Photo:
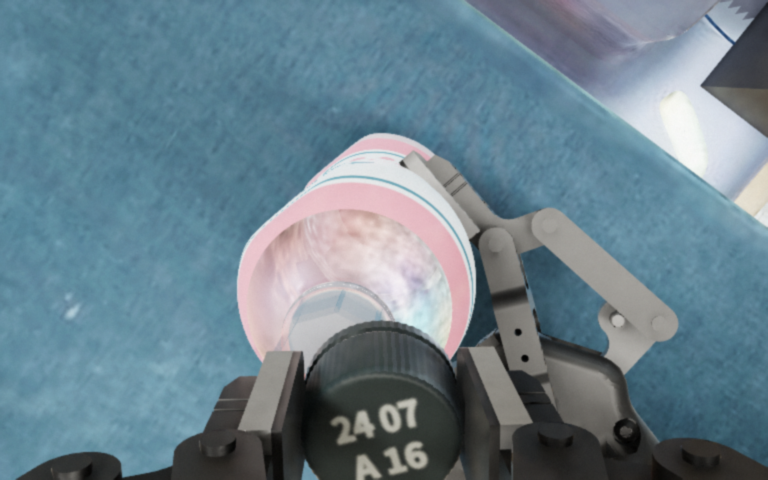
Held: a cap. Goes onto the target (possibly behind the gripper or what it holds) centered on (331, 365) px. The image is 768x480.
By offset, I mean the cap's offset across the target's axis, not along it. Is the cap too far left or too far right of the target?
right

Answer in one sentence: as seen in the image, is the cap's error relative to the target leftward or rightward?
Its error is rightward.

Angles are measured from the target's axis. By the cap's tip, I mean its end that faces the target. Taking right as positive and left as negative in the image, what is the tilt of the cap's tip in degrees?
-6°

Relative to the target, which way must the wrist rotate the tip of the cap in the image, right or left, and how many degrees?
Right, 6 degrees

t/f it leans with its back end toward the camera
false

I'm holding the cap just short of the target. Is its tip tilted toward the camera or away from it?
Toward the camera.

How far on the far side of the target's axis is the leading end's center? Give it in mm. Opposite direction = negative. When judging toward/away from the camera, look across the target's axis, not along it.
0.5

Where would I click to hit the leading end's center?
(380, 387)

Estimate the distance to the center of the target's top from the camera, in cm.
16.6 cm

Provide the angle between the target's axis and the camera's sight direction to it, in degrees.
22°

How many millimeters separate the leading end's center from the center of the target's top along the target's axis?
4.6 mm

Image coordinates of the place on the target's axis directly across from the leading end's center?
(328, 373)

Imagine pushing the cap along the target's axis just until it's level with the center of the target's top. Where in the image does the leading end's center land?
(381, 379)

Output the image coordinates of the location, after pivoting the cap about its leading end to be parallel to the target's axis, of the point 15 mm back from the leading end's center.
(376, 419)

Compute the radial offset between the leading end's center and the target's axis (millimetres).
11.1 mm
